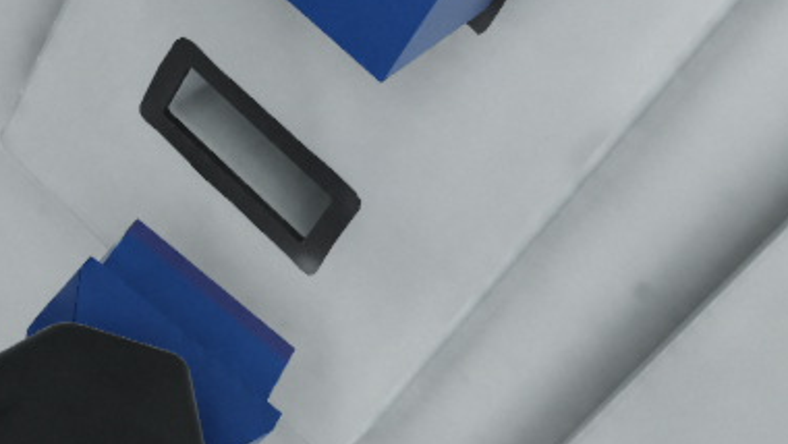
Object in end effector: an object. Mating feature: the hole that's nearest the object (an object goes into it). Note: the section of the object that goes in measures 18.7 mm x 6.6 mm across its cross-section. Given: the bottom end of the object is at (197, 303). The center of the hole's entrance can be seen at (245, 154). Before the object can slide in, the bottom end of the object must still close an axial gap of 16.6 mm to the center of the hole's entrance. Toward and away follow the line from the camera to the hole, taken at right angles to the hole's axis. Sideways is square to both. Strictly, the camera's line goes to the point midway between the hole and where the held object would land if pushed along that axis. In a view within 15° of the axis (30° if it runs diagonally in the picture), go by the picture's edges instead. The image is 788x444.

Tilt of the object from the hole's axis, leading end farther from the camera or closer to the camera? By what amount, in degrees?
11° farther
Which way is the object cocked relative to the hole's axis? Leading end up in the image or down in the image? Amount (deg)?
12° up
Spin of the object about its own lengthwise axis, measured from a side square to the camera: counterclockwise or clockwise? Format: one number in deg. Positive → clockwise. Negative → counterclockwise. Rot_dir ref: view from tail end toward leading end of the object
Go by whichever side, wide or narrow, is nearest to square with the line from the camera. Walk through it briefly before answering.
Across its leading end, its midline runs from (119, 238) to (276, 368)
Square to the camera, that would run from (112, 246) to (282, 360)
So it's rolled about 8° clockwise
Answer: 8
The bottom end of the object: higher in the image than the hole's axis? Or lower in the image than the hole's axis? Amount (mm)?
8.6 mm lower
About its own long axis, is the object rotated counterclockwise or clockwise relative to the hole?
clockwise
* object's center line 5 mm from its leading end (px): (177, 333)
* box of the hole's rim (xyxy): [161, 63, 334, 245]
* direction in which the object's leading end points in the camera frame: [0.41, -0.46, 0.79]
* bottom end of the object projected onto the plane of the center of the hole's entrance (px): (299, 224)
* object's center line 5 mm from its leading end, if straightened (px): (164, 328)
